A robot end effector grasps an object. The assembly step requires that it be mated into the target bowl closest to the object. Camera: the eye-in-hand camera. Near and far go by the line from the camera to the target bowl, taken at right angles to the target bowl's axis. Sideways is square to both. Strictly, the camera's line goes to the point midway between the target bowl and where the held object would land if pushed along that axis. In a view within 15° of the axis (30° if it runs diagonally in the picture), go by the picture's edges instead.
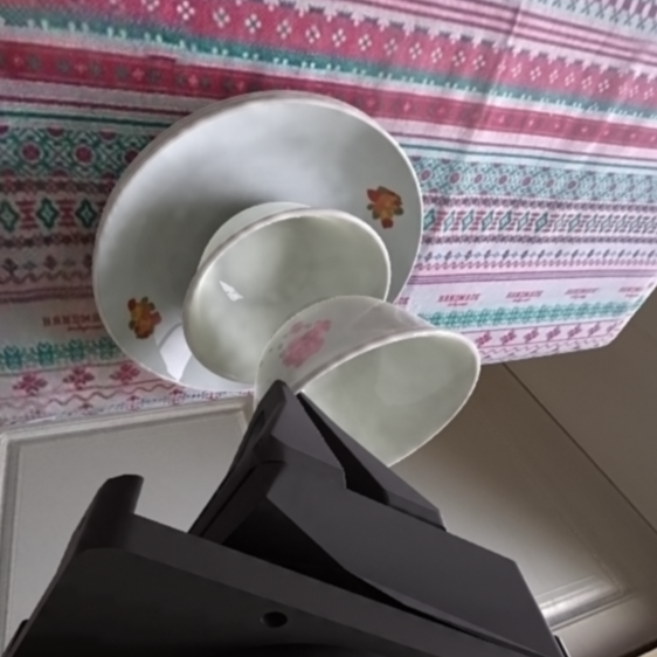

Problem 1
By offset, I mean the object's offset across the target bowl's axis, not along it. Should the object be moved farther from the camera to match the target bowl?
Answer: No
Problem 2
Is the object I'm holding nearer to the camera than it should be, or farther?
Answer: It's farther than it should be.
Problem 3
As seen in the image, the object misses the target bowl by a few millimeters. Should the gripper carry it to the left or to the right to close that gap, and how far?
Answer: To the left, 4.3 mm
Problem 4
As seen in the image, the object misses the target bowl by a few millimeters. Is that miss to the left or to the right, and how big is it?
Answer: To the right, 4.3 mm
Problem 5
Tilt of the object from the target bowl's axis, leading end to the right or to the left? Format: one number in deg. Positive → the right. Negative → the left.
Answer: -1
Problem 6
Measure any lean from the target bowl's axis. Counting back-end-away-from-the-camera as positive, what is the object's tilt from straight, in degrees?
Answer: 4 degrees
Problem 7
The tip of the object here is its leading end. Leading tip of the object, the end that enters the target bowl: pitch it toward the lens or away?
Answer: Away
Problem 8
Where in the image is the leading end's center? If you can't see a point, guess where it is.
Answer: [318, 337]
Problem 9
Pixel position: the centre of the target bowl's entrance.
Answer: [293, 308]
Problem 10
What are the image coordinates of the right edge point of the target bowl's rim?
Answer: [384, 258]
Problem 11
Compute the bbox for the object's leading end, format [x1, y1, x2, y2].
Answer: [268, 295, 366, 373]
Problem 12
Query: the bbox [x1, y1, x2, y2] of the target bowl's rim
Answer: [190, 216, 386, 380]
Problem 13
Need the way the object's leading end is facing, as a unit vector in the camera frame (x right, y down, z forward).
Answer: [-0.36, -0.66, 0.66]
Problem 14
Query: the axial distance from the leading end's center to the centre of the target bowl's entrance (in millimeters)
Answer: 11.0
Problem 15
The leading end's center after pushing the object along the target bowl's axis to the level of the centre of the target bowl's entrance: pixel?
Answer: [310, 322]
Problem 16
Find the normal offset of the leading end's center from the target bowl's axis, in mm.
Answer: 15.7
